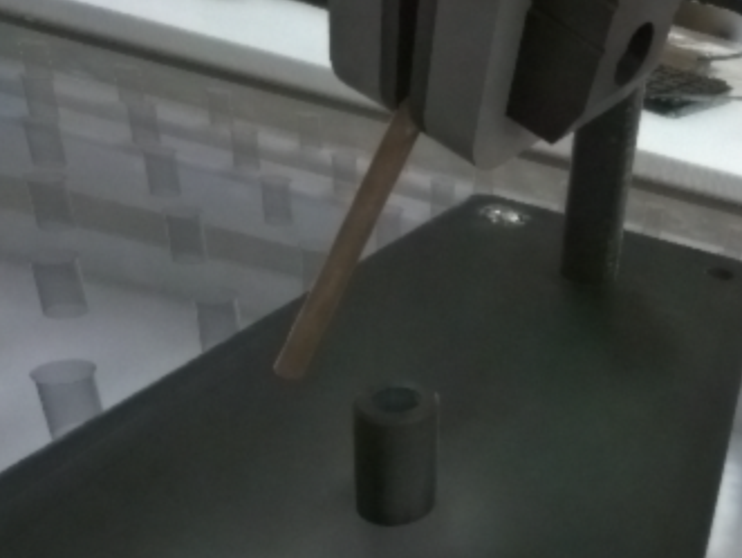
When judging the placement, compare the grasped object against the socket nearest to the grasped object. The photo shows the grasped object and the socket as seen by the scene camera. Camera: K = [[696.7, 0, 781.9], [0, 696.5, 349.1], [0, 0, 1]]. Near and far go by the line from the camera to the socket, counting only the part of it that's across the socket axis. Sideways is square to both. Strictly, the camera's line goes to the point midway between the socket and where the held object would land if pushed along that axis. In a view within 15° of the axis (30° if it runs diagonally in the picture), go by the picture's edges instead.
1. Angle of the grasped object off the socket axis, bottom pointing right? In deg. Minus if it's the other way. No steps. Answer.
-22
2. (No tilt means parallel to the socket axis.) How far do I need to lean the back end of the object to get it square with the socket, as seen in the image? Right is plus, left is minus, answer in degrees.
-22°
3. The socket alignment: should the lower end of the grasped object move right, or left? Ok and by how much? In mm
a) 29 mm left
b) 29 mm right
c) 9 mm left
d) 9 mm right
d
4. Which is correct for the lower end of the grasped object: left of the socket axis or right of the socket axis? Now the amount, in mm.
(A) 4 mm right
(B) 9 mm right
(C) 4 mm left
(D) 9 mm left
D
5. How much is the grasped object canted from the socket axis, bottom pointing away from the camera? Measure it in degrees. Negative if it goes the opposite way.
-3
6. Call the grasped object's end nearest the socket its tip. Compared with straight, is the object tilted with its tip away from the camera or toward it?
It's tilted with its tip toward the camera.
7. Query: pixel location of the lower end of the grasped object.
(287, 373)
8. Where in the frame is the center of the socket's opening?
(396, 399)
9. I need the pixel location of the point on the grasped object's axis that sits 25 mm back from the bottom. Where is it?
(394, 151)
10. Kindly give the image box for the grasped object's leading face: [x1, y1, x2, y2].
[272, 366, 301, 380]
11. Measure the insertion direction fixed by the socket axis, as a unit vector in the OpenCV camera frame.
[-0.25, 0.86, 0.46]
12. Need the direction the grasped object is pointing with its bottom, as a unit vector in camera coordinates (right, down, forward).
[-0.53, 0.83, 0.19]
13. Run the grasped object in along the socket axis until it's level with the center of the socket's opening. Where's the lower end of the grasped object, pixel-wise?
(288, 386)
